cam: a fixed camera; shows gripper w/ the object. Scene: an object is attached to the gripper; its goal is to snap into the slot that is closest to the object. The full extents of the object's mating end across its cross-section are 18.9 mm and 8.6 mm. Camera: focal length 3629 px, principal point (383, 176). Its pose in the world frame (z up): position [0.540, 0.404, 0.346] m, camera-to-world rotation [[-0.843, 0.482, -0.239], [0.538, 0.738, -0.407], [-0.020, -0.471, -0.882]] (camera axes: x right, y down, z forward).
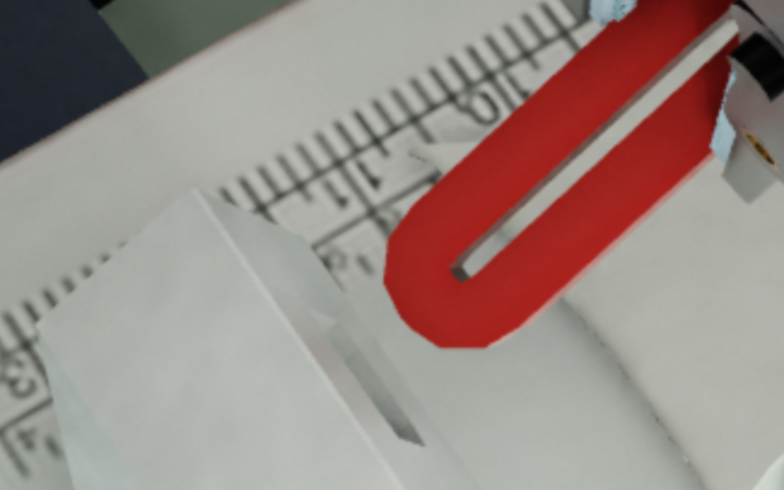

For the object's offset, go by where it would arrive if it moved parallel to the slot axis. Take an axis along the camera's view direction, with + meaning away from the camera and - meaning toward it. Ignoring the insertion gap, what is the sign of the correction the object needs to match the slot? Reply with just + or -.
-
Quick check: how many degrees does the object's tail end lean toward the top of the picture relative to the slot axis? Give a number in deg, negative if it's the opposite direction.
1.8
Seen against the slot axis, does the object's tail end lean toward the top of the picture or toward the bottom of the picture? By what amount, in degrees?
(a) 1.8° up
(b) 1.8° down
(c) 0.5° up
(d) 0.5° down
a
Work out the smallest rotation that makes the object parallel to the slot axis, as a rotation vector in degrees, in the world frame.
[-1, 0, -2]
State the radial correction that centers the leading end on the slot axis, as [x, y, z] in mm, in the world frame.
[1.3, 3.1, 2.5]
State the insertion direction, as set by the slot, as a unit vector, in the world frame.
[0.89, 0.00, -0.46]
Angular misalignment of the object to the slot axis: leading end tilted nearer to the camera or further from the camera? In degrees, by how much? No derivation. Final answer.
0.4° nearer
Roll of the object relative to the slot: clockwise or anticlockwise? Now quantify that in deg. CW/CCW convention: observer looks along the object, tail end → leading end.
17.0° anticlockwise
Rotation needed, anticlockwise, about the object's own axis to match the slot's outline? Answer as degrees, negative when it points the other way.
-17.0
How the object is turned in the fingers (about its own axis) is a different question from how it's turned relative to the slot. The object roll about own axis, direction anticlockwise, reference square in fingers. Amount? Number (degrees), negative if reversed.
0.3
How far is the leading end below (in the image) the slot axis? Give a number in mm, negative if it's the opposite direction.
-1.8
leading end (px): (411, 320)
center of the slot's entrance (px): (367, 378)
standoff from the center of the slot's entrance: 7.7 mm
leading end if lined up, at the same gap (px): (416, 336)
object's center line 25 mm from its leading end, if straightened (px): (572, 183)
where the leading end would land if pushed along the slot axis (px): (363, 361)
